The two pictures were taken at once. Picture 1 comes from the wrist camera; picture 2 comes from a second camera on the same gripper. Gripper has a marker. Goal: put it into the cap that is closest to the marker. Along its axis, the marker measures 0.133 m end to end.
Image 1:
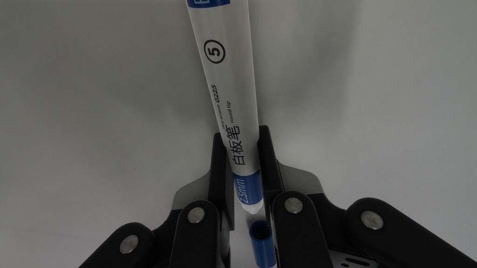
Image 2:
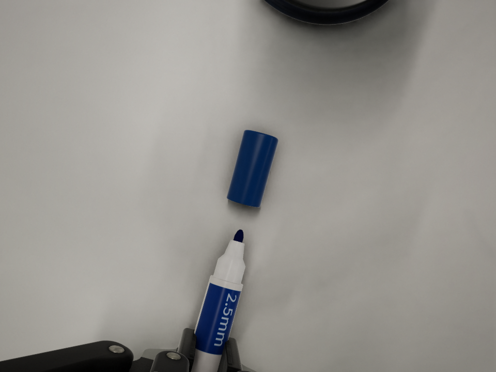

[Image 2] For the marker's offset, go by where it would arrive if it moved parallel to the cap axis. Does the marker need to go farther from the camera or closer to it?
Closer to the camera, by 3.7 mm.
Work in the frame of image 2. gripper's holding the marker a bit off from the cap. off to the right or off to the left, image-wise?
to the right
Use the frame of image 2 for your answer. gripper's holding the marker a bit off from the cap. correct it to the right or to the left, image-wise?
to the left
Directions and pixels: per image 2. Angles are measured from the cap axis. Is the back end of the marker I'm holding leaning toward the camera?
Yes.
